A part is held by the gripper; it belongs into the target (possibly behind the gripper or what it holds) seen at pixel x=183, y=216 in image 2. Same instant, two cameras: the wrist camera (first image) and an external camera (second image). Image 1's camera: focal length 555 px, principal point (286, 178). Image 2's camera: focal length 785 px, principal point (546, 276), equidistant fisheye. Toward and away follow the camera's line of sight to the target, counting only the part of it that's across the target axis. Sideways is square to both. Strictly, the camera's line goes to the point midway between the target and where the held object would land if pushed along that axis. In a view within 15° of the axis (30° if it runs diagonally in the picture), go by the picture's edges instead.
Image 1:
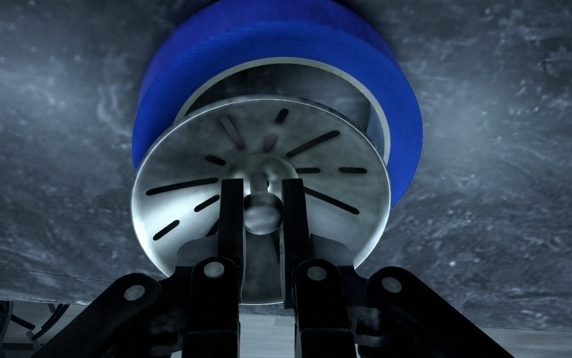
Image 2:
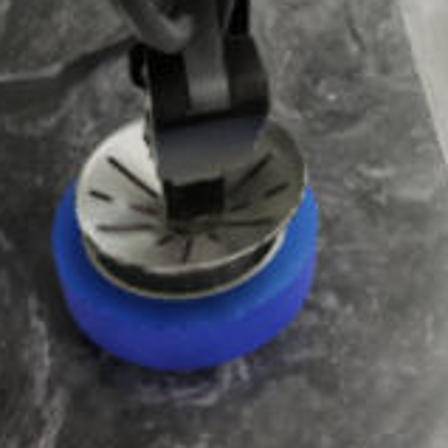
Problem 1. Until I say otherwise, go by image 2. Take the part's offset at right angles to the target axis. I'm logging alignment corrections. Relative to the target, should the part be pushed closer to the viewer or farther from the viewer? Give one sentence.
It should be pushed farther from the viewer.

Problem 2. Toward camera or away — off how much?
7.1 mm toward the camera.

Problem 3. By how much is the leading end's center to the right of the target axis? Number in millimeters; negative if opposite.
4.4

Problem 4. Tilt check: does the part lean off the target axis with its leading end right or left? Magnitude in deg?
4° right

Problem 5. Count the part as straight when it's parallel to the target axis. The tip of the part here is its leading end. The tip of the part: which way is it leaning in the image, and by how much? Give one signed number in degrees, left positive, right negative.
-4°
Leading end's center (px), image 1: (261, 183)
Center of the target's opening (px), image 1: (280, 159)
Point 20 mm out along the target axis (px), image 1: (285, 195)
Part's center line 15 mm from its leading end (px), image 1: (263, 209)
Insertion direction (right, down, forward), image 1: [-0.09, -0.62, 0.78]
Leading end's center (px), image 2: (194, 211)
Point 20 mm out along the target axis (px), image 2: (180, 177)
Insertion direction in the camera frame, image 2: [-0.26, 0.65, 0.72]
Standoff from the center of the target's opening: 8.9 mm
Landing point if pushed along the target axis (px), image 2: (196, 228)
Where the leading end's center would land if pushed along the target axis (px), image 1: (259, 168)
